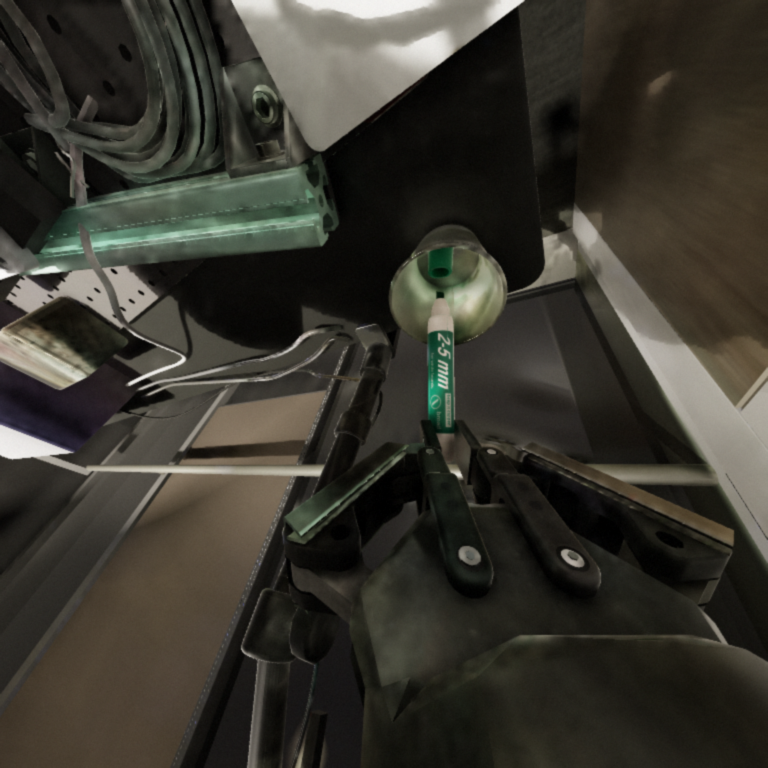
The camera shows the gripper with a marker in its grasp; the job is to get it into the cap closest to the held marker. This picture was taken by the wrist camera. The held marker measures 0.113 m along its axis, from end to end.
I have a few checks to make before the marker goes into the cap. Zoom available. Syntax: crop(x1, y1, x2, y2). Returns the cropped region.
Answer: crop(390, 240, 500, 350)
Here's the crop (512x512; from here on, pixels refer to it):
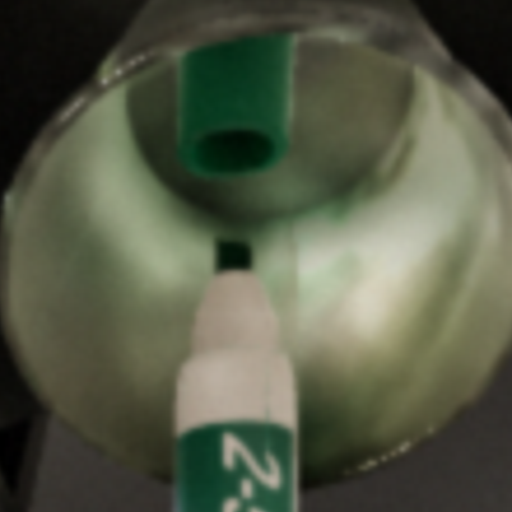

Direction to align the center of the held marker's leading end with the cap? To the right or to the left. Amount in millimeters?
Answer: right, 0.2 mm

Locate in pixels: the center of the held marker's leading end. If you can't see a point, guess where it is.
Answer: (229, 239)

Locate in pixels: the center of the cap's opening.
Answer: (232, 151)

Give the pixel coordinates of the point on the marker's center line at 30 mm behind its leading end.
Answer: (230, 435)

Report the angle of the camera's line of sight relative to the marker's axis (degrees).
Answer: 63°

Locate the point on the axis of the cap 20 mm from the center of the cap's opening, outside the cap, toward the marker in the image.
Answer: (230, 280)

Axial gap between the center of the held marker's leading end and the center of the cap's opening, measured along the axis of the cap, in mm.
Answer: 13.8 mm

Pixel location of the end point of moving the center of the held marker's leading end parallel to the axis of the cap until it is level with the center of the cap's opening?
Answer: (230, 151)

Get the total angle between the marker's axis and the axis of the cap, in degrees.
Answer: 2°
